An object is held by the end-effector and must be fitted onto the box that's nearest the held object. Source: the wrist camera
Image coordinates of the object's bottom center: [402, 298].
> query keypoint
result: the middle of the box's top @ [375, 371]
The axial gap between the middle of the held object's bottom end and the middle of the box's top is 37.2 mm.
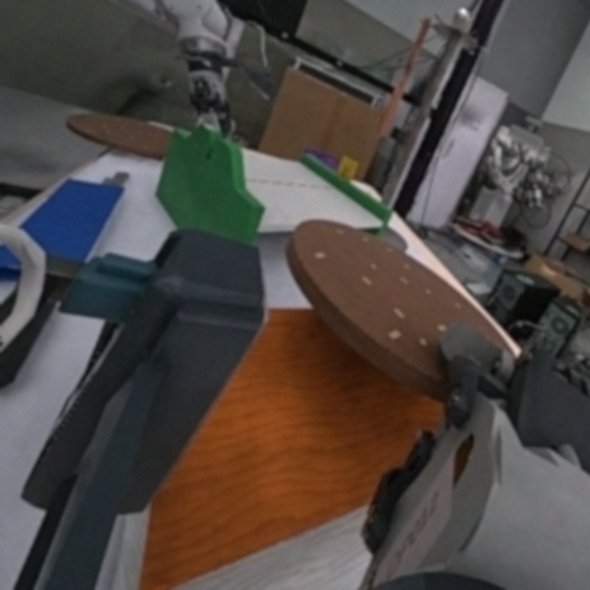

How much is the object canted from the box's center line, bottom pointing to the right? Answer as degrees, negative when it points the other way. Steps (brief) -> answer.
Bottom at [402, 298]
10 mm back along its center line: [410, 286]
If it were straight, that would be at [408, 285]
The difference has a component of 1.8 px to the right
At about 1.49 px/mm, that's 1.8 / 1.49 = 1.2 mm
Its tail end leans asin(1.2 / 10) = 7° that way, so its bottom points to the left
So: -7

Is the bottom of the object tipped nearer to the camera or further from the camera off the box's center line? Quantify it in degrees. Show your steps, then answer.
Bottom at [402, 298]
10 mm back along its center line: [410, 286]
If it were straight, that would be at [408, 285]
The difference has a component of 1.1 px further from the camera
At about 0.68 px/mm, that's 1.1 / 0.68 = 1.6 mm
Its tail end leans asin(1.6 / 10) = 9° that way, so its bottom points nearer to the camera
So: nearer, 9°

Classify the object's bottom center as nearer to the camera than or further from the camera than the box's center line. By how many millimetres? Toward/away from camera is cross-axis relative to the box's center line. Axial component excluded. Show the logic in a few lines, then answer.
Bottom at [402, 298], box at [375, 371]
Gap along the axis ≈ 37.2 mm
Pushed straight on, it lands at [381, 343]
Its miss has a component of 27.5 px further from the camera
Scale that way ≈ 1.06 px/mm
Offset = 27.5 / 1.06 = 25.9 mm
So: further, 25.9 mm
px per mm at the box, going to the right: 1.6
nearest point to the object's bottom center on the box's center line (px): [399, 321]
